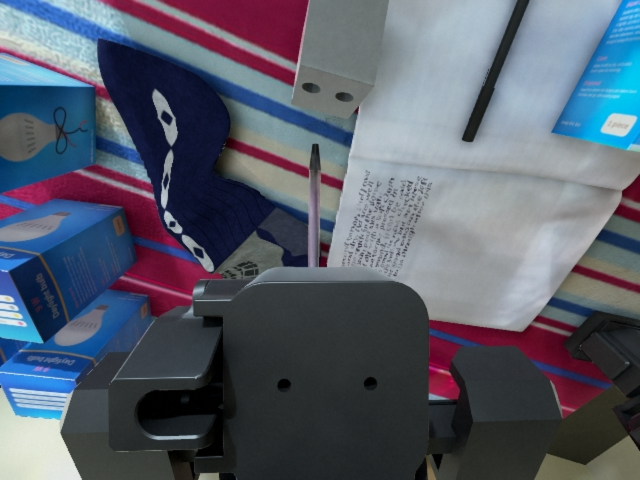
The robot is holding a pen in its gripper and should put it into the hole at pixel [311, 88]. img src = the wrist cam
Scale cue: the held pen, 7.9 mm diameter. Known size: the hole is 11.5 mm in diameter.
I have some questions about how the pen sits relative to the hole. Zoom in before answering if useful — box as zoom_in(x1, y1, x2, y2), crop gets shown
zoom_in(250, 30, 400, 180)
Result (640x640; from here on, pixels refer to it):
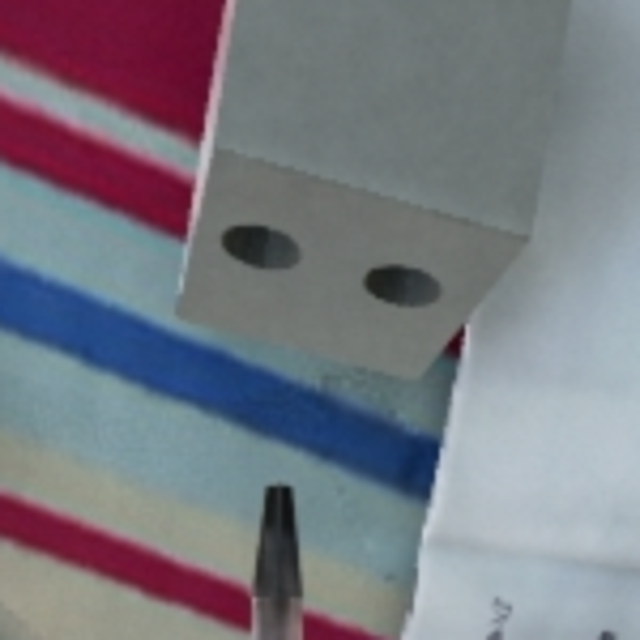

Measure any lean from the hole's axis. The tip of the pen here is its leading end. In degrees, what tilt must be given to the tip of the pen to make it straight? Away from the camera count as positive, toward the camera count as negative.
+9°

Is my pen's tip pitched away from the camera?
No.

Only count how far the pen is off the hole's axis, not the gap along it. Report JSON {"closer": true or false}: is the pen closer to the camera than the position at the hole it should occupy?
{"closer": false}

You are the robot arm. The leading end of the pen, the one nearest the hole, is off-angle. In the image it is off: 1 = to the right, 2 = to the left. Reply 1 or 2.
2

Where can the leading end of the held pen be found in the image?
[279, 479]

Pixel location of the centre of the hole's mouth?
[261, 248]

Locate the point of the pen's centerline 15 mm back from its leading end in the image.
[277, 584]

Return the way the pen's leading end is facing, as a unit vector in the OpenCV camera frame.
[0.02, -0.98, -0.20]

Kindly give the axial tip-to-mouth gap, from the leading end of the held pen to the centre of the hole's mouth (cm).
2.93 cm

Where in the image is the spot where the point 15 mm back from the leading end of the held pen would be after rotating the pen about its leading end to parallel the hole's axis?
[262, 580]

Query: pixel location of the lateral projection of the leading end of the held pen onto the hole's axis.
[227, 455]

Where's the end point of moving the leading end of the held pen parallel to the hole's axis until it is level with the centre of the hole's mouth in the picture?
[311, 280]
